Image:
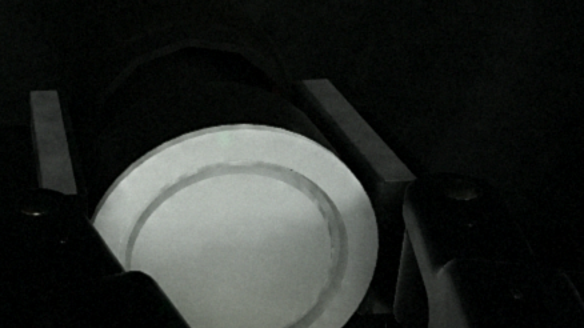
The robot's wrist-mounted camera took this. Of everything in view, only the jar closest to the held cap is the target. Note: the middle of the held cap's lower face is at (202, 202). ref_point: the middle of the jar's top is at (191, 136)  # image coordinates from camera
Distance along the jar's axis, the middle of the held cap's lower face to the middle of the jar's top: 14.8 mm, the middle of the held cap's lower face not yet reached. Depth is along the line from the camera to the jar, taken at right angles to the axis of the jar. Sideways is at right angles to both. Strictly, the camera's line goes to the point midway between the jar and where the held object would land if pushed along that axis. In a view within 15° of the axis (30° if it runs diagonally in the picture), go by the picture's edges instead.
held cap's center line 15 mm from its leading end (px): (227, 256)
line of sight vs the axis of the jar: 29°
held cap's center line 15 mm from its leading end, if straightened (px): (227, 256)
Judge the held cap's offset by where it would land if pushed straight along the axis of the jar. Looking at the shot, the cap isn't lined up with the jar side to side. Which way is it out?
Left
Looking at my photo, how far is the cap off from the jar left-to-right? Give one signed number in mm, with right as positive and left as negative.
-3.0 mm
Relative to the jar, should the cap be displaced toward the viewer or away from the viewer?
Toward the viewer
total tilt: 0°
